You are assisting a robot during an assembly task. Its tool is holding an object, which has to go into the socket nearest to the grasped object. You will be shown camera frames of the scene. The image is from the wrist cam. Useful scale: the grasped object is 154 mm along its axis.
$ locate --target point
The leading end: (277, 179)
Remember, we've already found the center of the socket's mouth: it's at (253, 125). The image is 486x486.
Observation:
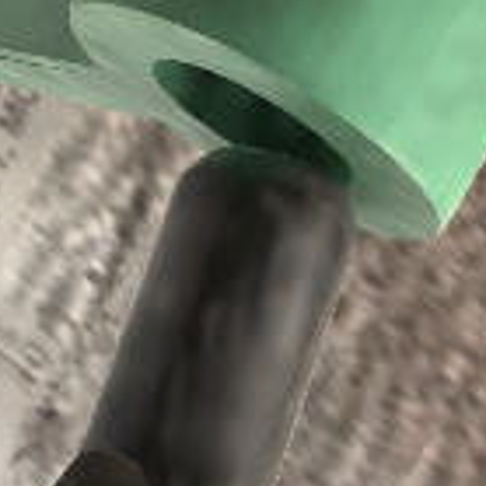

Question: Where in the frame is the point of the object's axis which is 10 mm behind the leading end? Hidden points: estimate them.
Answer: (231, 313)

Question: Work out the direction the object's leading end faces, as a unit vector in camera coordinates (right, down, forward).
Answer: [0.30, -0.88, 0.36]

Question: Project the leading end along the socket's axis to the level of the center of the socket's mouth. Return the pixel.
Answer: (286, 164)

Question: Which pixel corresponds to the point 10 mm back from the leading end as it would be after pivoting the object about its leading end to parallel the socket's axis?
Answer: (202, 305)

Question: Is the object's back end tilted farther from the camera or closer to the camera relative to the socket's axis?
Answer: closer

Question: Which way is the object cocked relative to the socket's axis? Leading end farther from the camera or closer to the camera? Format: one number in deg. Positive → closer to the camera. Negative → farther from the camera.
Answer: -8

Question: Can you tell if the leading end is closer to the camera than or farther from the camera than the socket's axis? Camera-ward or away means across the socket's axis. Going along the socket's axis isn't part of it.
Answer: farther
